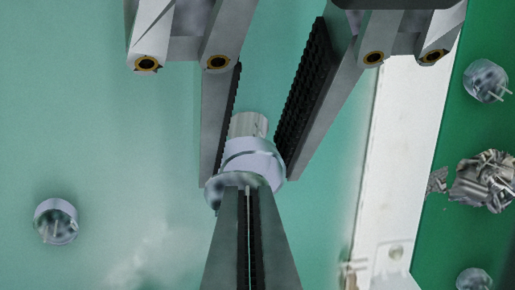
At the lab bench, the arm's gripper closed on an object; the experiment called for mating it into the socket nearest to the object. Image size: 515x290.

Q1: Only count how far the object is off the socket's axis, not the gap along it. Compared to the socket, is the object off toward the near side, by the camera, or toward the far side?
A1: Toward the near side, 5.0 mm.
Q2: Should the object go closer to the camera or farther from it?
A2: Farther
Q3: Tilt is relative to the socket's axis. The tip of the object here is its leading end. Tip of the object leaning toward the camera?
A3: Yes
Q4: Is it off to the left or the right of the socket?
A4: left
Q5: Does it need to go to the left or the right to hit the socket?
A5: right
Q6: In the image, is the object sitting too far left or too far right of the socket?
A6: Left
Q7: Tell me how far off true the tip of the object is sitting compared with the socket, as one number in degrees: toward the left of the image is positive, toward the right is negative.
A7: -13°
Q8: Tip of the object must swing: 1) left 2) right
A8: 1
